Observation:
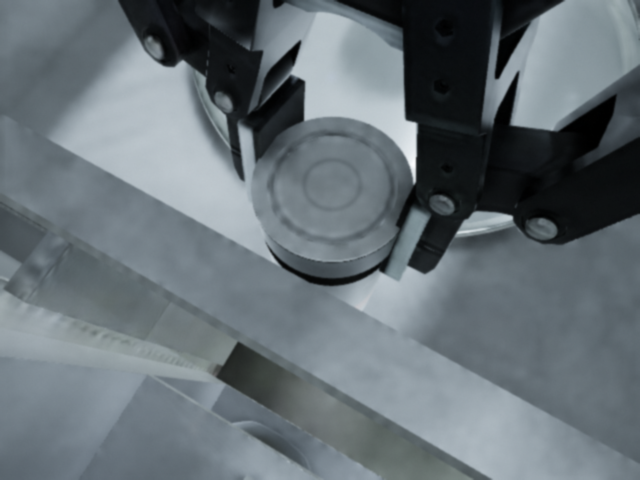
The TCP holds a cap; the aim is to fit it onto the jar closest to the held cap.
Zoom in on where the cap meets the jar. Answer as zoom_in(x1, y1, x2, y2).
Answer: zoom_in(230, 90, 460, 320)
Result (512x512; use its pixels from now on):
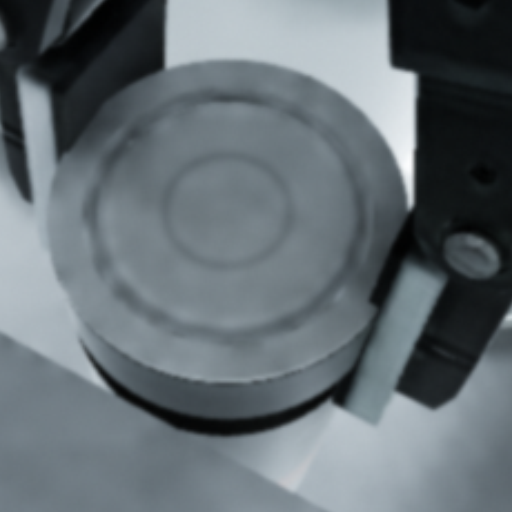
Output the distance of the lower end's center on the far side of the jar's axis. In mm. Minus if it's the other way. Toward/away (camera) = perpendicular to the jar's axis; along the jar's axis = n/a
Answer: -0.2
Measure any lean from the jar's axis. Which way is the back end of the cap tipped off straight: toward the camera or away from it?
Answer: The back end is tipped away from the camera.
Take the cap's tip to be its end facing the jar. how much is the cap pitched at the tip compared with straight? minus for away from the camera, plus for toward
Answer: +4°
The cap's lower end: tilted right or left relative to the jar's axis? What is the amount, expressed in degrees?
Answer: 1° right
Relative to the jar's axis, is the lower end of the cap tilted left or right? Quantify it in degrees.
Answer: 1° right
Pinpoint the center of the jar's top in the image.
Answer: (224, 284)
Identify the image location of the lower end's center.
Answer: (227, 260)
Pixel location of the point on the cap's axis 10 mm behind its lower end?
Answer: (227, 221)
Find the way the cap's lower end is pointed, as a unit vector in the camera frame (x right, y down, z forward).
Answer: [0.02, 0.38, 0.92]
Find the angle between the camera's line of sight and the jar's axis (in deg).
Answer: 21
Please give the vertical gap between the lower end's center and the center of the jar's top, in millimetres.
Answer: 8.5
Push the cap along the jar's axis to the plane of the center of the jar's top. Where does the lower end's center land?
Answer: (225, 285)
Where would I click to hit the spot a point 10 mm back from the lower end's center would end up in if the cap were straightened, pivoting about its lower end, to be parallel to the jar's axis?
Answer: (229, 226)
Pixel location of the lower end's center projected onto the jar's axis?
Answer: (226, 258)
